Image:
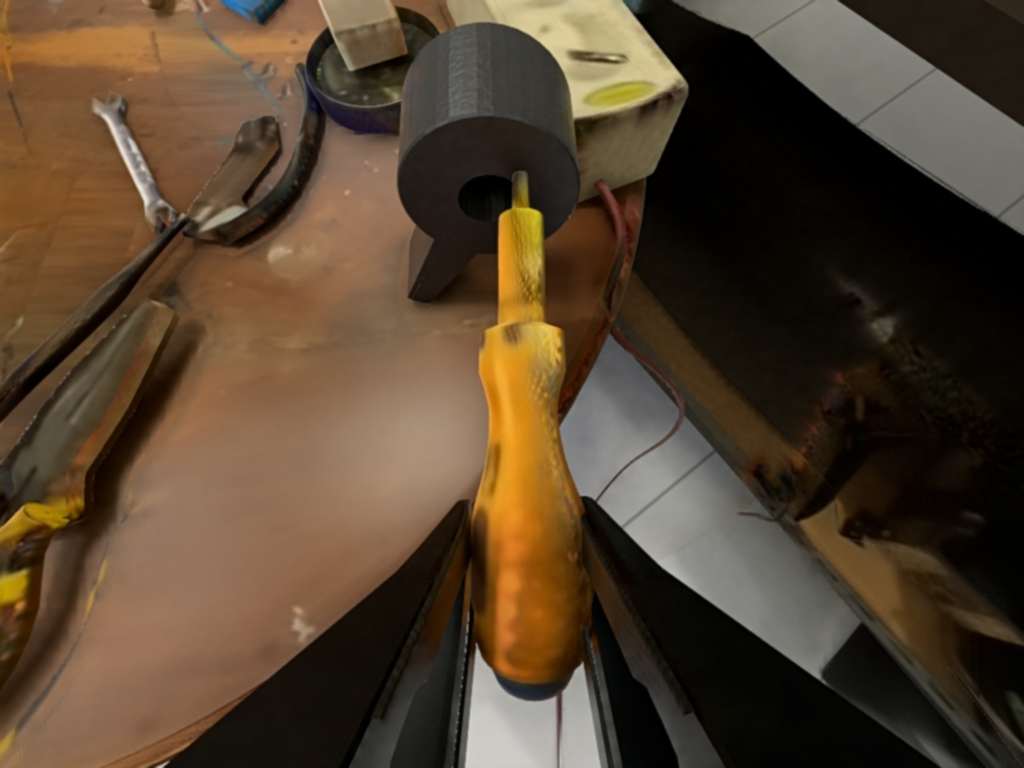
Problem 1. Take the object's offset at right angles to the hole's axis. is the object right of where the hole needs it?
yes
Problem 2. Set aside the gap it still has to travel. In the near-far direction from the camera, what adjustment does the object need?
Move it farther from the camera.
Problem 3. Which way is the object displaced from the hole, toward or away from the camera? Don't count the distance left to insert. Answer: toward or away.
toward
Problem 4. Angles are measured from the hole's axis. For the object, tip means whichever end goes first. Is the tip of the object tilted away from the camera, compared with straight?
No
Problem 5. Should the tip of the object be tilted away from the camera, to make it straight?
Yes
